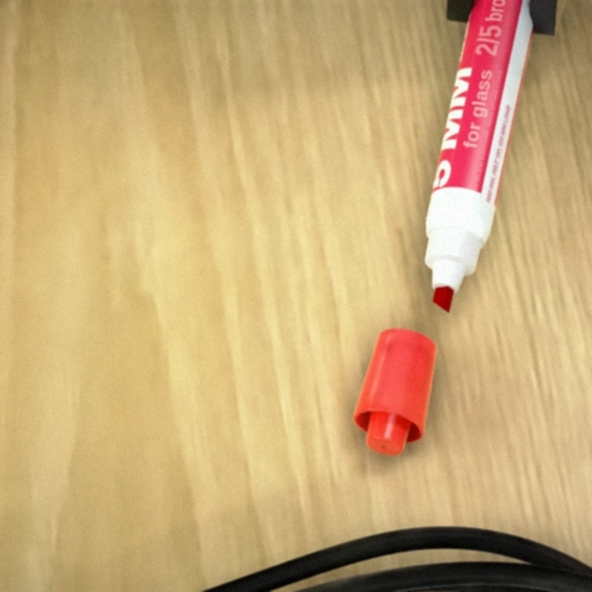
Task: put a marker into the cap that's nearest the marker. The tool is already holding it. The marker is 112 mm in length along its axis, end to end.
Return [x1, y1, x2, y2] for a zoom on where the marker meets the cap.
[330, 200, 500, 370]
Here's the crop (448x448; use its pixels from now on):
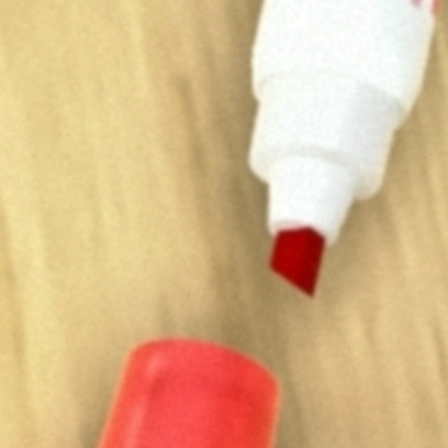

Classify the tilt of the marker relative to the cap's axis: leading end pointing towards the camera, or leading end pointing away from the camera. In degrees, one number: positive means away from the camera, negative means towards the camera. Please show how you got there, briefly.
Leading end at (295, 294)
20 mm back along its center line: (335, 106)
If it were straight, that would be at (335, 111)
The difference has a component of 5.5 px towards the camera
At about 4.88 px/mm, that's 5.5 / 4.88 = 1.1 mm
Its tail end leans asin(1.1 / 20) = 3° that way, so its leading end points away from the camera
Answer: +3

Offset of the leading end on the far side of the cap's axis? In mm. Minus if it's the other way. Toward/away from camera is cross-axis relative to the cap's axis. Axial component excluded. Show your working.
Leading end at (295, 294), cap at (204, 375)
Gap along the axis ≈ 6.4 mm
Pushed straight in, it lands at (281, 355)
Its miss has a component of 36.5 px towards the camera
Scale that way ≈ 4.39 px/mm
Offset = 36.5 / 4.39 = 8.3 mm
Answer: -8.3

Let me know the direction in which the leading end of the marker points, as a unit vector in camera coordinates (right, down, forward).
[-0.22, 0.90, -0.37]

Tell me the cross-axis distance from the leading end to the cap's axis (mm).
10.7 mm
